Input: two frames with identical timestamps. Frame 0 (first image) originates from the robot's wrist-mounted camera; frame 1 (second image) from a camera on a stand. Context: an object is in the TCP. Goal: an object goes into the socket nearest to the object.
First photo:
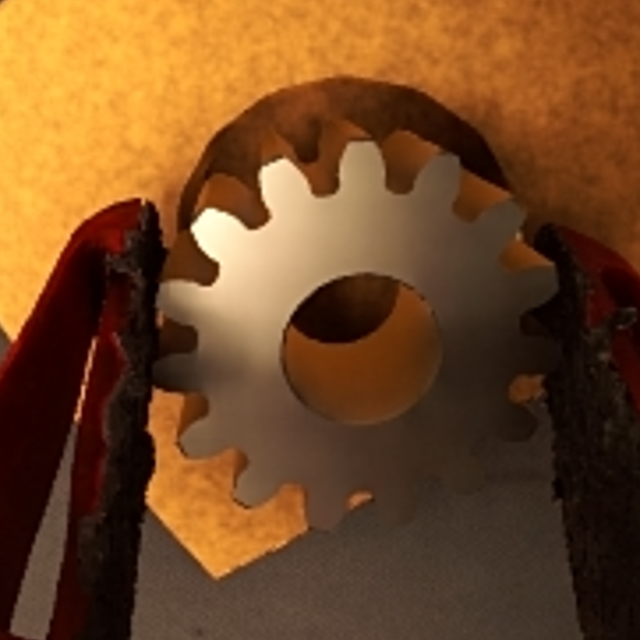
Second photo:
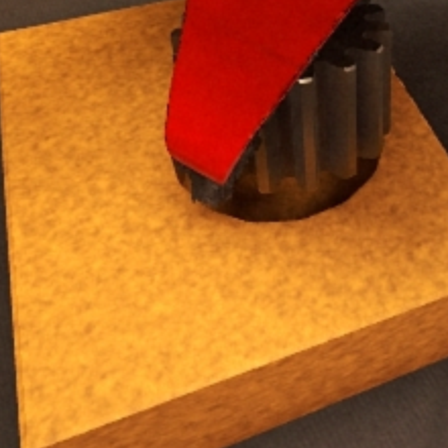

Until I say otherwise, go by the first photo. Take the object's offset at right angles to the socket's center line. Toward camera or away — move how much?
3 mm toward the camera.

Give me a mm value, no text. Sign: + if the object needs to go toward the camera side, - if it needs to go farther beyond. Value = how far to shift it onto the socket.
3

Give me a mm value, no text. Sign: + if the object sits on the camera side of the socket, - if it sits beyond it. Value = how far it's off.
-3

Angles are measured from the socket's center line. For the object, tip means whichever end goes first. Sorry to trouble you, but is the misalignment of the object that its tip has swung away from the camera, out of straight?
Yes

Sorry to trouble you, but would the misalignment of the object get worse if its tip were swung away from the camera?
Yes

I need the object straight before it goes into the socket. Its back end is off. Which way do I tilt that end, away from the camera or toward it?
Away from the camera.

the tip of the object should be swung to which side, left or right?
right

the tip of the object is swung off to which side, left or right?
left
